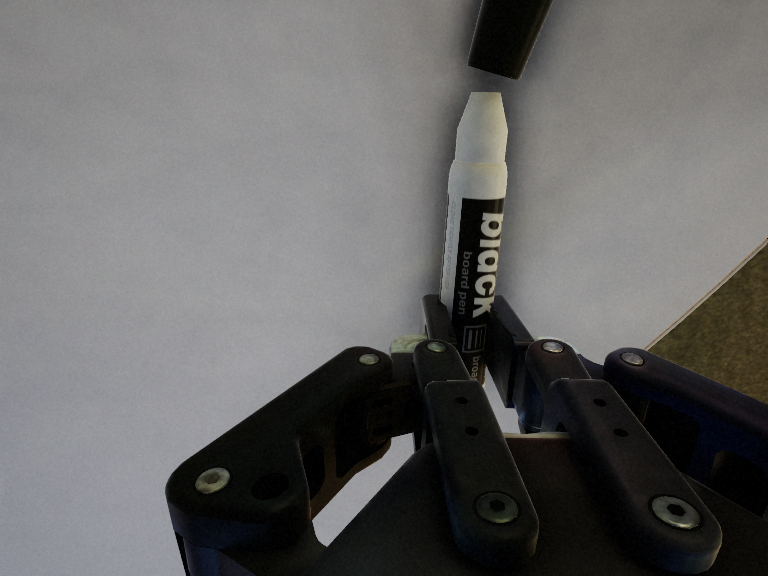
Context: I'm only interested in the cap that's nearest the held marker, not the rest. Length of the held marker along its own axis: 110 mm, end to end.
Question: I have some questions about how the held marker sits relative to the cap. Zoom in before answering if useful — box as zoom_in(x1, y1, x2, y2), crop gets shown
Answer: zoom_in(360, 0, 590, 230)
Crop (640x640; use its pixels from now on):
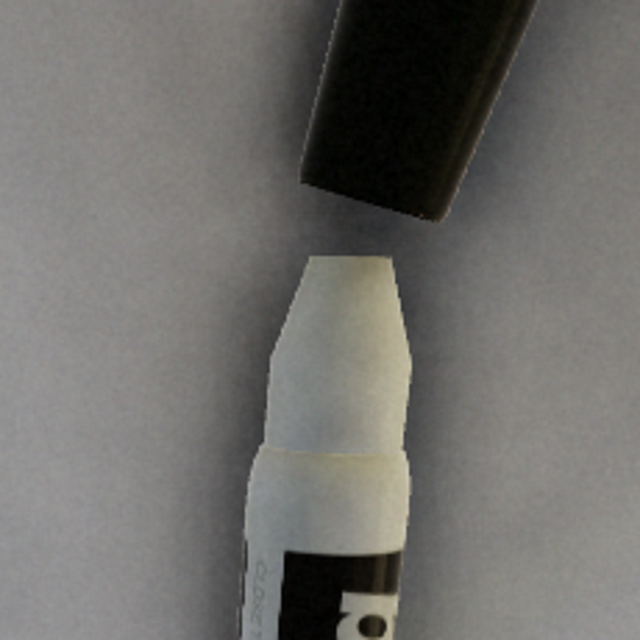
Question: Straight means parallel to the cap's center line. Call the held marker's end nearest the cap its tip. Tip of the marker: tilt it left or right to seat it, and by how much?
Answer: Right by 14°
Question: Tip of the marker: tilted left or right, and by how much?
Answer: Left by 14°
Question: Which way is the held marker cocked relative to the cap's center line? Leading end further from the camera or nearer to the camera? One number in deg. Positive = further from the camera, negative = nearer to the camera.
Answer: +3
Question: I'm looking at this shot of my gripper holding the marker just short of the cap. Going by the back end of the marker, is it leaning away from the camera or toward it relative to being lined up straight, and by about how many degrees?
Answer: Toward the camera, 3°
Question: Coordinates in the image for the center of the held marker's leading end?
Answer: (350, 257)
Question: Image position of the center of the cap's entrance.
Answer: (370, 199)
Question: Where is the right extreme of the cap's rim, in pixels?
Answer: (441, 220)
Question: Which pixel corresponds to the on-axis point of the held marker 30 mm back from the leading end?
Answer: (322, 553)
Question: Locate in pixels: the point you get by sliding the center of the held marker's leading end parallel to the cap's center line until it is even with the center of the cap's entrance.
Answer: (369, 199)
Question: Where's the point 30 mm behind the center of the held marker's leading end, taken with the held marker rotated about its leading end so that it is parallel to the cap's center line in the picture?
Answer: (255, 538)
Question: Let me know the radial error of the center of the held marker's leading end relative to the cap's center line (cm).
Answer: 0.0 cm
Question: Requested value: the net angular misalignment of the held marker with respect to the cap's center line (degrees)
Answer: 14°
